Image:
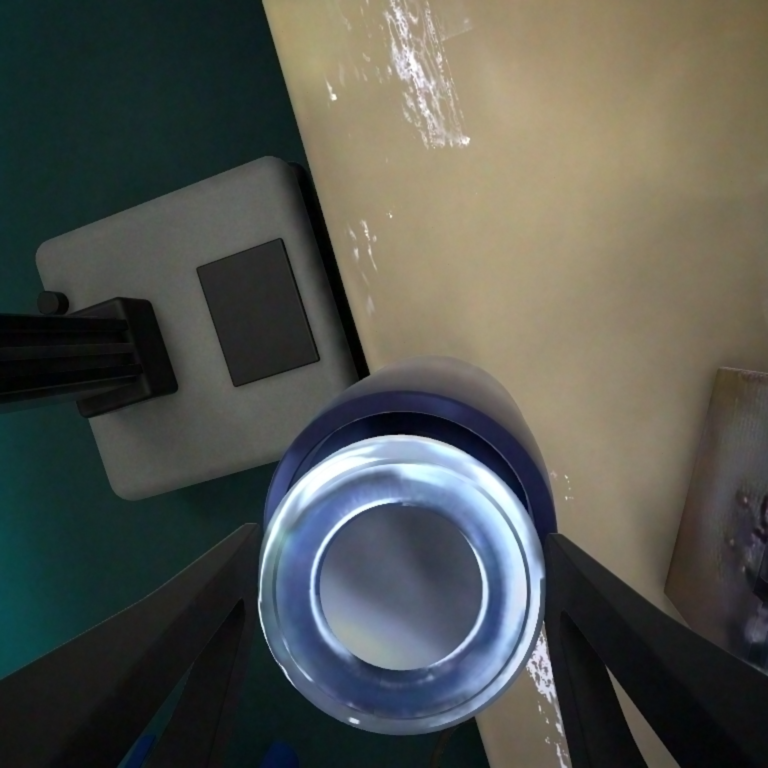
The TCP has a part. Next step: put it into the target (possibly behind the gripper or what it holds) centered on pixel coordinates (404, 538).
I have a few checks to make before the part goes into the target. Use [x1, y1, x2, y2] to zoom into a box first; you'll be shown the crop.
[160, 290, 610, 740]
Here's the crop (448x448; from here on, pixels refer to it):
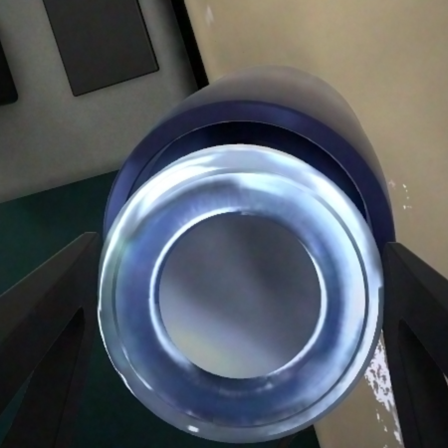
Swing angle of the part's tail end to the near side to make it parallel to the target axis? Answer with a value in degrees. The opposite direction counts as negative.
-10
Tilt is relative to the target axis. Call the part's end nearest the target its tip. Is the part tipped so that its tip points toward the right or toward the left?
Its tip points toward the left.
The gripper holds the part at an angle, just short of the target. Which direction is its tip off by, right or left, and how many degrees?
Left, 5 degrees
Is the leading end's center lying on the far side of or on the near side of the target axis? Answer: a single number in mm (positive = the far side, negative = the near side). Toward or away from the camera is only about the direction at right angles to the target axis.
3
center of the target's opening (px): (243, 247)
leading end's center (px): (239, 275)
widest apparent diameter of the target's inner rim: 257 px
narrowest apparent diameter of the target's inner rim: 241 px
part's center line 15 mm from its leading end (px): (239, 297)
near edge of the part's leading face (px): (274, 148)
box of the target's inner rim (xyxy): [121, 120, 374, 366]
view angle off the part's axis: 16°
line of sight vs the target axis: 22°
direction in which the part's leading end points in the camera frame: [0.02, 0.04, 1.00]
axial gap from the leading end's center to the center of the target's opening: 8 mm
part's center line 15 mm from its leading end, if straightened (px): (230, 306)
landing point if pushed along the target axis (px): (243, 260)
